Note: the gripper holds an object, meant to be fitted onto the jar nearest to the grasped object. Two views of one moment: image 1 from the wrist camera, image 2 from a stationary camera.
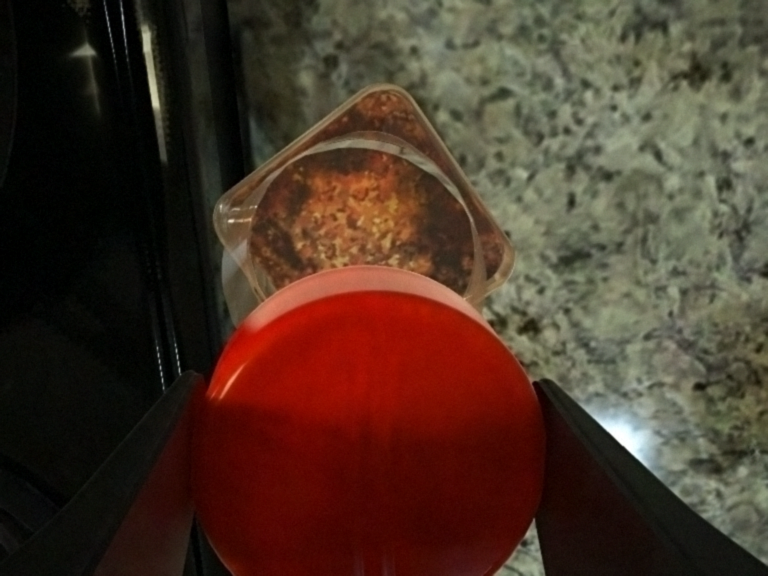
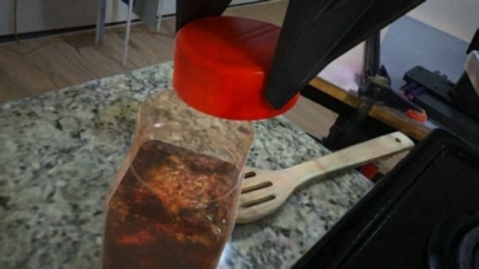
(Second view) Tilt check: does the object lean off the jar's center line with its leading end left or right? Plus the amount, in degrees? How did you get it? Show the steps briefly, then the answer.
Leading end at (236,85)
20 mm back along its center line: (241,44)
If it were straight, that would be at (248,46)
The difference has a component of 8.0 px left
At about 2.37 px/mm, that's 8.0 / 2.37 = 3.4 mm
Its tail end leans asin(3.4 / 20) = 10° that way, so its leading end points right
Answer: Right, 10°
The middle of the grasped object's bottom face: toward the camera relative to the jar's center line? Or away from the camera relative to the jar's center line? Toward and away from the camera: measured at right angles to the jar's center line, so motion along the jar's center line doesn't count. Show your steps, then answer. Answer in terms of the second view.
The second view: leading end at (236,85), jar at (198,121)
The first view: leading end at (364,417), jar at (353,283)
Let g be the gap along the axis, d the offset away from the second view's camera, and s the offset to the right in the second view
s ≈ 11.6 mm
In the second view it looks 20.4 mm out along the axis: 0.8 g + 0.6 d - 0.02 s = 20.4
In the first view it looks 9.5 mm across the axis (right is positive): 0.82 d - 0.57 s = 9.5
Solving: g = 11.1 mm, d = 19.6 mm
Answer: Away
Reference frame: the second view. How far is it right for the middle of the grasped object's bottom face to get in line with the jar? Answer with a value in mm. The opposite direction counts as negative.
-11.6
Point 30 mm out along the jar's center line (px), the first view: (335,339)
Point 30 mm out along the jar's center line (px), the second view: (214,61)
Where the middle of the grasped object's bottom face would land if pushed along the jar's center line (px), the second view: (230,104)
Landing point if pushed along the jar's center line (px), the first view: (368,390)
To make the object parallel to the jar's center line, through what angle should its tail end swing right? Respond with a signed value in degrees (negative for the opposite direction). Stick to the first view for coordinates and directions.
-7
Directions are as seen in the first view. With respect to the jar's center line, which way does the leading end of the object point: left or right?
Left
